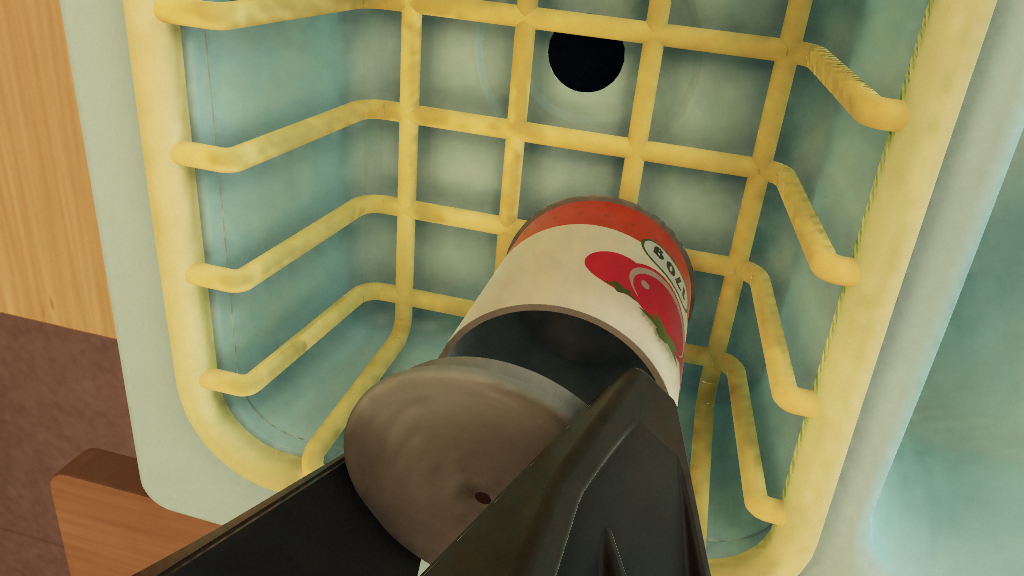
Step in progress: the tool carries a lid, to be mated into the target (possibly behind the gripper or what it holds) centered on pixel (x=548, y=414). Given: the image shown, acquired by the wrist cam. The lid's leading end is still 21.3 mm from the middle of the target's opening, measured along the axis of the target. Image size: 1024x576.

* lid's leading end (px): (499, 462)
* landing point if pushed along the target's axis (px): (531, 387)
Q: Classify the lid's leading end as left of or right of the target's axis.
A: left
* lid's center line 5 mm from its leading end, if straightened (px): (491, 482)
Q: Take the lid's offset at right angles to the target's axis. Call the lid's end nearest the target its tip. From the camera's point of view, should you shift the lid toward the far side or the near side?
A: The far side
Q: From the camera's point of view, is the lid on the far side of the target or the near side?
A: The near side
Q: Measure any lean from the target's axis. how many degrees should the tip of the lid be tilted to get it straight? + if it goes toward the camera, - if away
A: -9°
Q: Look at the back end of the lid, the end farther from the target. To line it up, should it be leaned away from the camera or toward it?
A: Toward it
